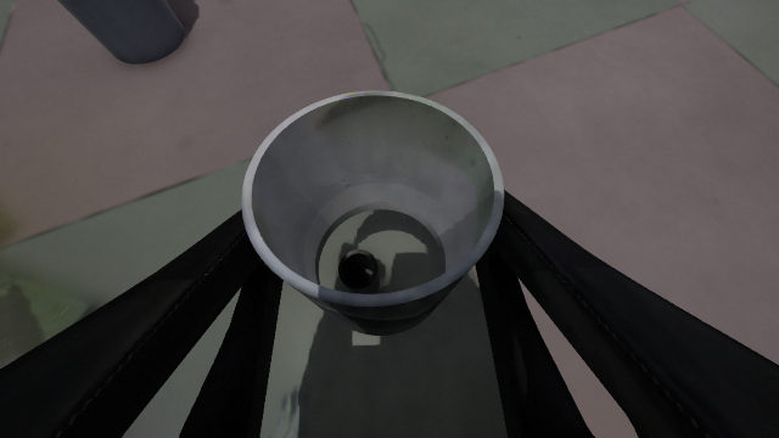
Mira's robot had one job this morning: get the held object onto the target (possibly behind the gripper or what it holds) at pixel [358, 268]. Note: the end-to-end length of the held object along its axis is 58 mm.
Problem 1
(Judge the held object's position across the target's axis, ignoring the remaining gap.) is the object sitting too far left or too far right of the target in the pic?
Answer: too far right

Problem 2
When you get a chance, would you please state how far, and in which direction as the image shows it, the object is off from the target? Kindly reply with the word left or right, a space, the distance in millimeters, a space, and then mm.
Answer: right 10.8 mm

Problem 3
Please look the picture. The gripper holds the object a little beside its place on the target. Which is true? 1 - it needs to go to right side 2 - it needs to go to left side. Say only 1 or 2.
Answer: 2

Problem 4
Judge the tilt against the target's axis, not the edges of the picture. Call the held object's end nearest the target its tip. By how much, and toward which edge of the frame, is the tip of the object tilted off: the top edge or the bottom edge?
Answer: 6° toward the bottom edge

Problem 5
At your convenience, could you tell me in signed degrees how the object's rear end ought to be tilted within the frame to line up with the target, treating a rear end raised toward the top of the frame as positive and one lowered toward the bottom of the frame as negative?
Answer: -6°
